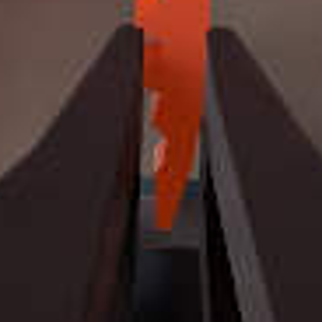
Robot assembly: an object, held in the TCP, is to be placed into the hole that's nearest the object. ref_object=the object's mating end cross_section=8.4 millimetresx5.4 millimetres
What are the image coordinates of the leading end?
(163, 215)

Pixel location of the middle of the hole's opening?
(165, 221)

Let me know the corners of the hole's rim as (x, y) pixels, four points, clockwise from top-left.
(125, 197), (208, 201), (208, 247), (121, 243)

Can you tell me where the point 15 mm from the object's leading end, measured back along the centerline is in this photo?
(170, 111)

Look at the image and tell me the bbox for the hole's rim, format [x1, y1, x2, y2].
[121, 197, 208, 247]

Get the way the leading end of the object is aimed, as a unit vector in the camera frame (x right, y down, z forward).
[-0.06, 0.91, 0.40]

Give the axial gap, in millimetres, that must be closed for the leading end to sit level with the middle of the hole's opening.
3 mm

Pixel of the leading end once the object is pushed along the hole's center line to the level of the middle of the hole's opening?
(163, 233)

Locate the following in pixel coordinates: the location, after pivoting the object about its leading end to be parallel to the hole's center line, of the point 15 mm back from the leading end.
(169, 124)

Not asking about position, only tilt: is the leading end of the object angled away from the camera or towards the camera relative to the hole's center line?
towards

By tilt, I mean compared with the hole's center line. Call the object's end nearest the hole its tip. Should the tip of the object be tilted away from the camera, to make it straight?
Yes

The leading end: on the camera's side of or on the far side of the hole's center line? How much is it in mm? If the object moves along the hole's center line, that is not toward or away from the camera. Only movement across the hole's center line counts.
2 mm to the camera's side

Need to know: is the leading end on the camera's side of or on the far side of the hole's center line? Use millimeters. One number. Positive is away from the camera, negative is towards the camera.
-2

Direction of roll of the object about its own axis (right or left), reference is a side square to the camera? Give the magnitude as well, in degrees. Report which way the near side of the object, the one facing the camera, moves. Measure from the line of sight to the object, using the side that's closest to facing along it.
2 deg right

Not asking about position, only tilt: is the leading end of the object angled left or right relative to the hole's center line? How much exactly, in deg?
0 deg

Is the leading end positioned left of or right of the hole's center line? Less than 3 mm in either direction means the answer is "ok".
ok

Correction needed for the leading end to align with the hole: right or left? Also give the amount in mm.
0 mm

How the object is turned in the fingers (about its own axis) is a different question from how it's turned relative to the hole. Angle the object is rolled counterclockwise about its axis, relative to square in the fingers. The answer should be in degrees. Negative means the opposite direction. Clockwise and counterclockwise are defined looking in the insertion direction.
1
